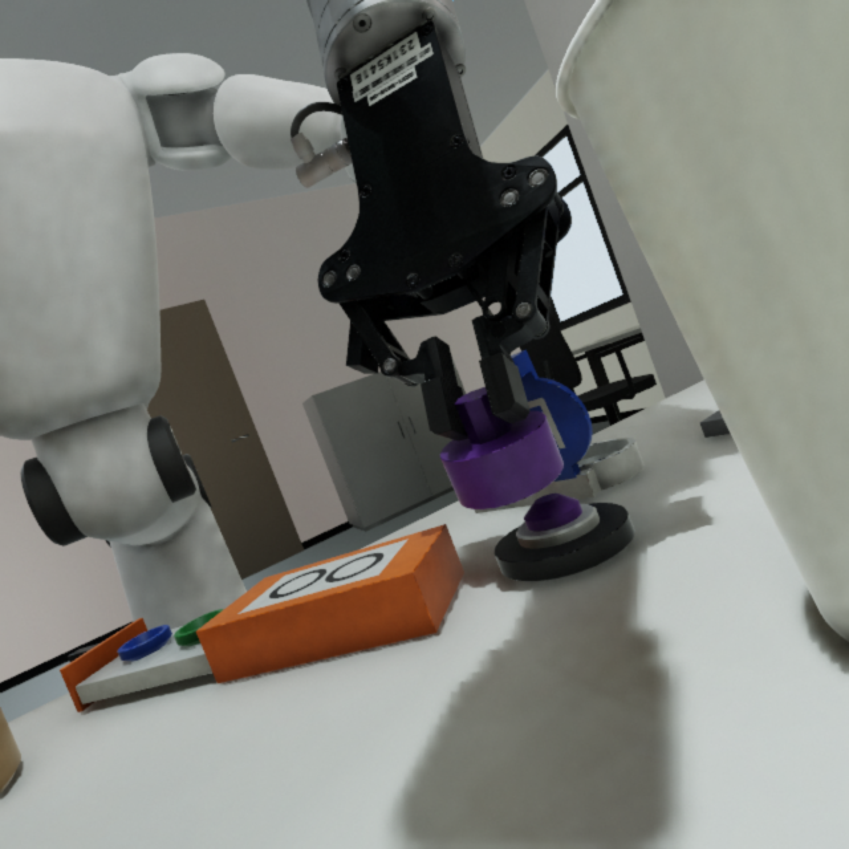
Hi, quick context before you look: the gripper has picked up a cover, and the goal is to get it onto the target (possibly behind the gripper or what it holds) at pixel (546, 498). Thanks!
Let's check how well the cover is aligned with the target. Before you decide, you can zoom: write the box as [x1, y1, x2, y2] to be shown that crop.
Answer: [430, 380, 670, 620]
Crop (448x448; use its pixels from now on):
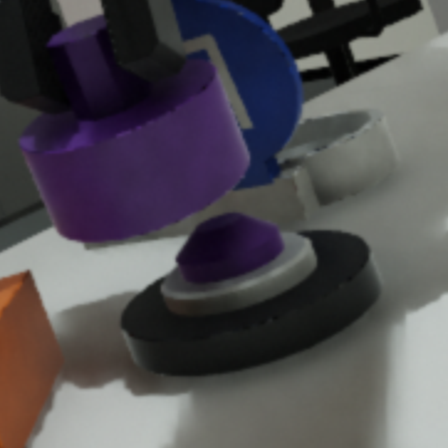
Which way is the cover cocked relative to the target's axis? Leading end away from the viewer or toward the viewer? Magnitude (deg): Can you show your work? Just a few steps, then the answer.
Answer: If it were straight, the cover would be seen about 78° from end-on
It's seen about 69° from end-on
Its rear end leans 78 - 69 = 9° toward the viewer, so its leading end points away from the viewer
So: Away, 9°
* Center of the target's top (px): (218, 221)
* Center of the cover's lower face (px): (150, 189)
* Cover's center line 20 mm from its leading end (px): (110, 93)
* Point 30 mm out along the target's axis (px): (162, 72)
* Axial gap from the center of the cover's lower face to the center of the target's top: 10.5 mm
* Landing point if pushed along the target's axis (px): (170, 242)
